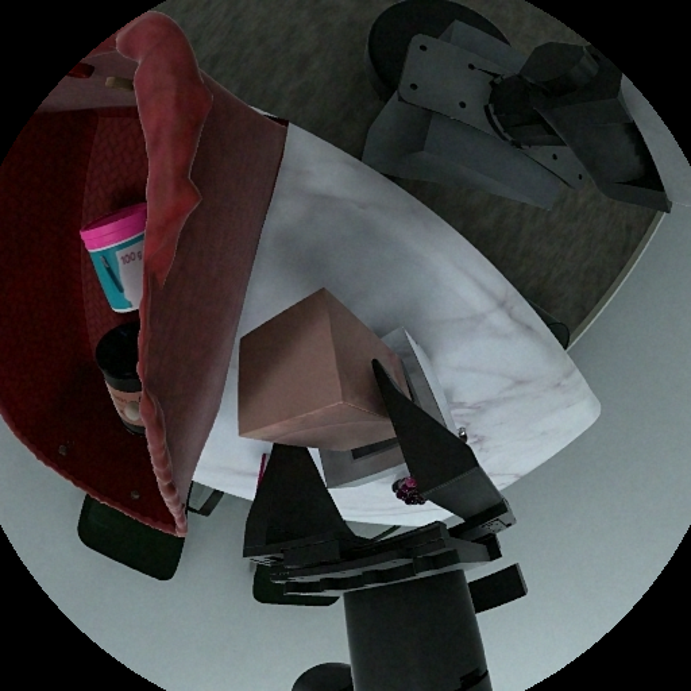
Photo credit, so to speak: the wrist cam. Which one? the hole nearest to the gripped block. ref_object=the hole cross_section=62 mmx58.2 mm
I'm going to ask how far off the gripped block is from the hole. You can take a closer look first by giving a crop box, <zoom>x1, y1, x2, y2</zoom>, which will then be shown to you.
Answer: <zoom>220, 260, 490, 530</zoom>
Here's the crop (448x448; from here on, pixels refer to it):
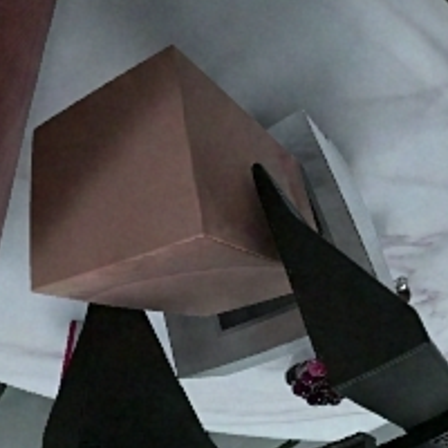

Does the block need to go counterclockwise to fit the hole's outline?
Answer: Yes

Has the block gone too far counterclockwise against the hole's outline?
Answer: No

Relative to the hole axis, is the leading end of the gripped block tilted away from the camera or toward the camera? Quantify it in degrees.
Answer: 1.4° away
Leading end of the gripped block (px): [252, 240]
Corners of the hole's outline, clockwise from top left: [194, 224], [298, 170], [342, 281], [221, 331]
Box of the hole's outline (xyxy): [194, 170, 342, 331]
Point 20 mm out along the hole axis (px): [241, 242]
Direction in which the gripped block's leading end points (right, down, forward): [0.51, 0.37, 0.77]
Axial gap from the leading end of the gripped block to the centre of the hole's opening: 11.8 mm
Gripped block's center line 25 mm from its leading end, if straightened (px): [224, 226]
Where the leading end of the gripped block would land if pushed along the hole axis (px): [263, 245]
